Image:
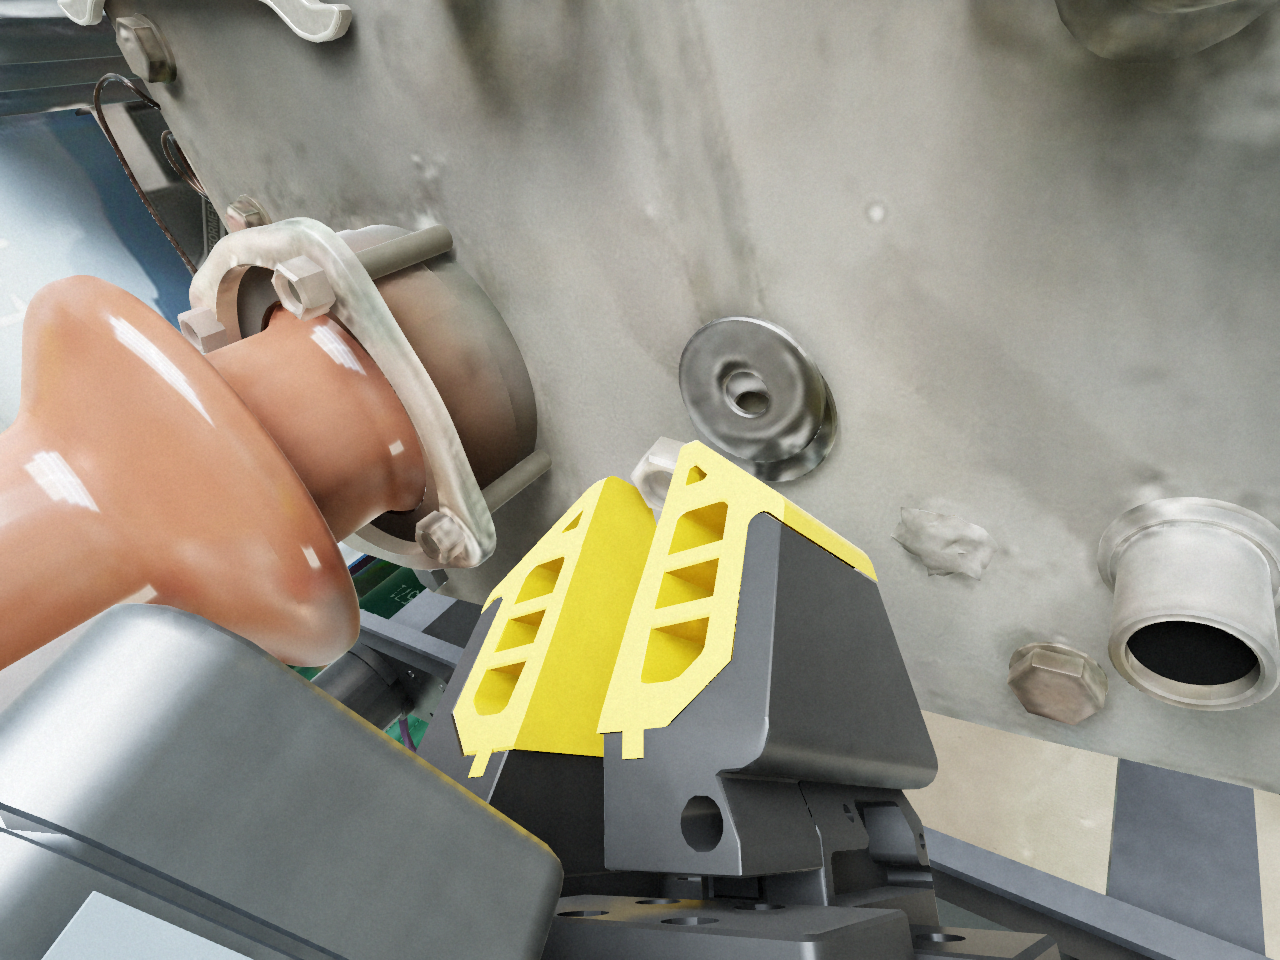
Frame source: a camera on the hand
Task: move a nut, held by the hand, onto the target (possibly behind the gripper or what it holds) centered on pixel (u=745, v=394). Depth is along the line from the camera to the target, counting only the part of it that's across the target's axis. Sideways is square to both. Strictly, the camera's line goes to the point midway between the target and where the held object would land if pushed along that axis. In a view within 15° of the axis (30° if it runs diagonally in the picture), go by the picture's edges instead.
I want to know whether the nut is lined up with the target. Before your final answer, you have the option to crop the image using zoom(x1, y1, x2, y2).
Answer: zoom(590, 210, 940, 560)
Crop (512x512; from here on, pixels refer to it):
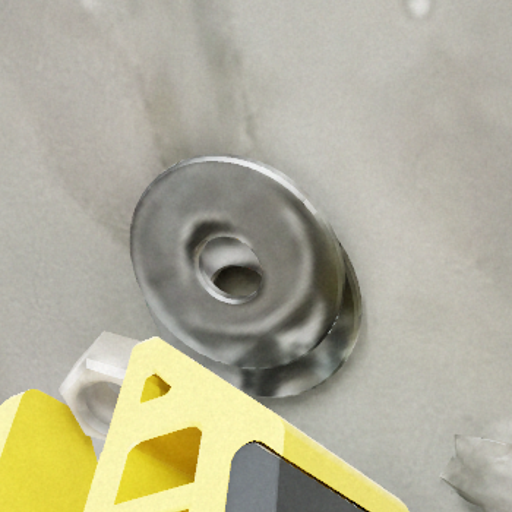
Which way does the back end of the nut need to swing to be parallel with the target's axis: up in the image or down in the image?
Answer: up
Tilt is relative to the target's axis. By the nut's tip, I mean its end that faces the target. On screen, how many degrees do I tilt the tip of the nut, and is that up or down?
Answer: 10°, down
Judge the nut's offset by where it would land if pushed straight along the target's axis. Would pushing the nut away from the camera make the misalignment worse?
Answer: No
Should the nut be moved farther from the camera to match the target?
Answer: Yes
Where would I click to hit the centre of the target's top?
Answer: (228,270)
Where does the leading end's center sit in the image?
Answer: (129,377)
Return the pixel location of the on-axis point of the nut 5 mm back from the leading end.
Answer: (117,398)
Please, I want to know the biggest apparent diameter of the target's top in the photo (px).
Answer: 234
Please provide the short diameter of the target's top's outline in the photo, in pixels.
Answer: 189
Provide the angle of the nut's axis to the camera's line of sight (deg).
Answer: 45
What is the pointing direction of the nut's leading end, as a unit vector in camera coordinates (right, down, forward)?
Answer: [0.40, -0.63, 0.67]
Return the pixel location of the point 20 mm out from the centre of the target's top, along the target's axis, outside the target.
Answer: (177,320)
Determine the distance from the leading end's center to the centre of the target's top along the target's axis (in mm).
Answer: 45.0
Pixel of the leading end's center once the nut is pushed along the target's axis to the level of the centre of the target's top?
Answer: (256,250)
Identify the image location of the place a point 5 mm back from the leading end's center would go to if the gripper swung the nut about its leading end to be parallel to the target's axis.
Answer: (112,395)
